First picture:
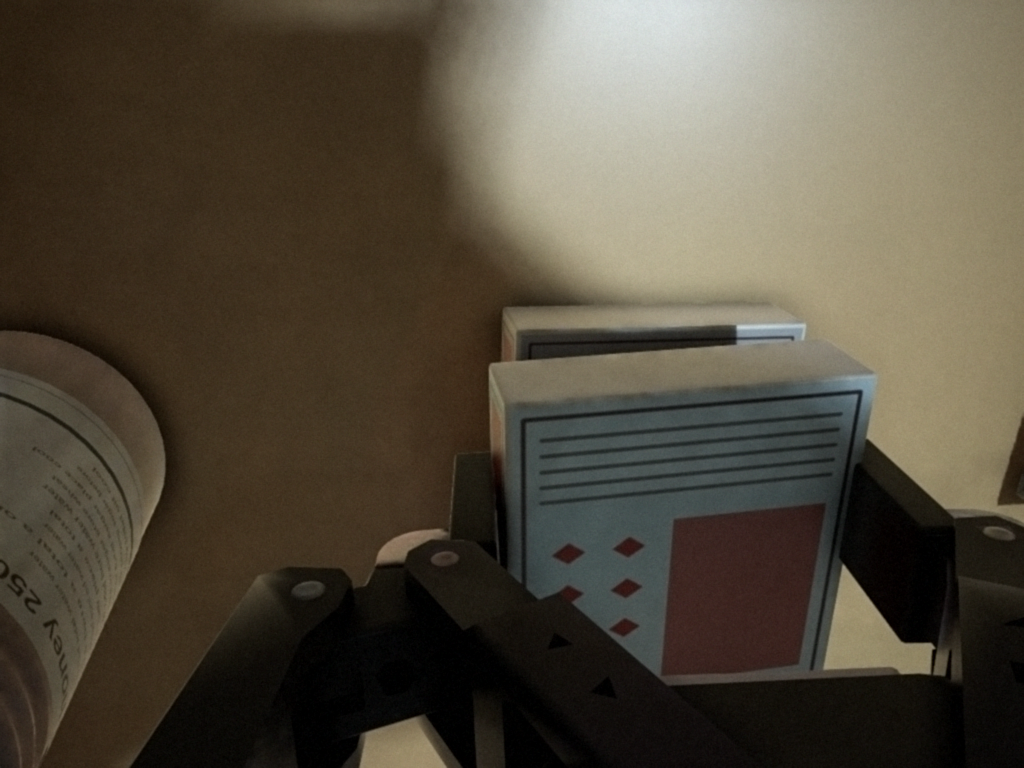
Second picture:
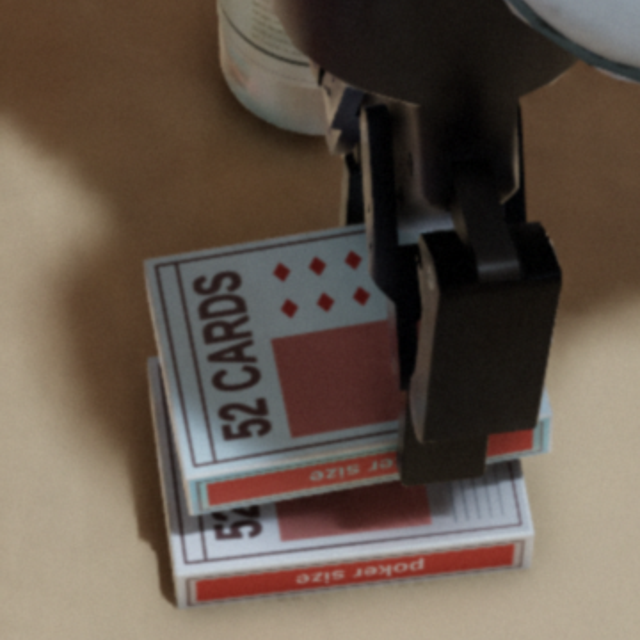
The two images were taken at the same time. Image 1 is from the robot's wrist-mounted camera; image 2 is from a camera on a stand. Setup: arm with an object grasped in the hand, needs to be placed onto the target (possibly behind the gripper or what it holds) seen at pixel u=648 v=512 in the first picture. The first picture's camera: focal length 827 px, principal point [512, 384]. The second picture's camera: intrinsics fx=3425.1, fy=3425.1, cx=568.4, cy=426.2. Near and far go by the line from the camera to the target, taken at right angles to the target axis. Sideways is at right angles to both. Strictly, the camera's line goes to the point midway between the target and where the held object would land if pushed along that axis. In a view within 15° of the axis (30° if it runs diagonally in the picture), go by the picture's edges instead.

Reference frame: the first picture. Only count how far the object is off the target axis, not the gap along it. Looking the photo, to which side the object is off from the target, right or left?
Left

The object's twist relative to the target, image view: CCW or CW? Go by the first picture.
CCW

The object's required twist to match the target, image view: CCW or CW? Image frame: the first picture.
CW

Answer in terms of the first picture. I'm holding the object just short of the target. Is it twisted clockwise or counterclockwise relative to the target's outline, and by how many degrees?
Counterclockwise, 3 degrees.

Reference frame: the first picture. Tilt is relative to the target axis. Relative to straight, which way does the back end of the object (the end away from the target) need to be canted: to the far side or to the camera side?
Camera side

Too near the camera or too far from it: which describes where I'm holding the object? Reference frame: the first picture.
Too near the camera.

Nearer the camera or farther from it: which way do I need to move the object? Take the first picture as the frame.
Farther from it.
